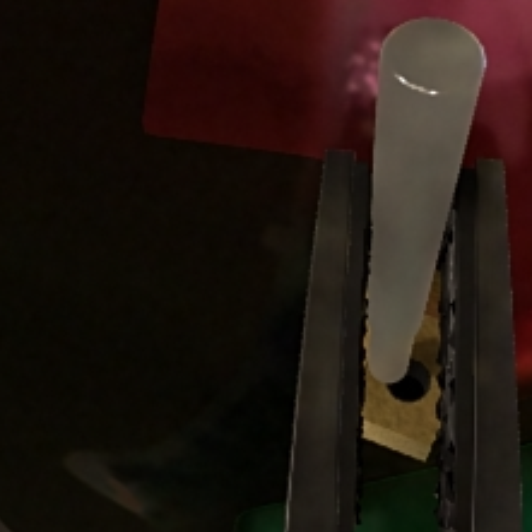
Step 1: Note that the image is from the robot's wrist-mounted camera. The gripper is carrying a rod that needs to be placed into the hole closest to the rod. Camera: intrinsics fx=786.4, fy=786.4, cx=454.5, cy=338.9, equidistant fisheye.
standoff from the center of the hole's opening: 2 mm
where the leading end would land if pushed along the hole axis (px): [387, 367]
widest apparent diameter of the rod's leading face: 40 px
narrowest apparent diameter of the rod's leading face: 37 px
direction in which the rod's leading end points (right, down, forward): [-0.12, 0.30, 0.95]
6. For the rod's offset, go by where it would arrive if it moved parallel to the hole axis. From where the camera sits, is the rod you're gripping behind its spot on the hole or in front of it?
Behind
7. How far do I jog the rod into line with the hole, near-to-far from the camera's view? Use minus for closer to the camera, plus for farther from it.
-2 mm
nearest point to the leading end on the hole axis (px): [408, 378]
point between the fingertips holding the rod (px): [409, 191]
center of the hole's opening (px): [408, 380]
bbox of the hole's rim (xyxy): [387, 360, 428, 400]
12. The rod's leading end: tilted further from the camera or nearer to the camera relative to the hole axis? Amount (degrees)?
0°
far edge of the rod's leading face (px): [391, 346]
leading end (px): [388, 365]
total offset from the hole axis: 6 mm
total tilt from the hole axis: 0°
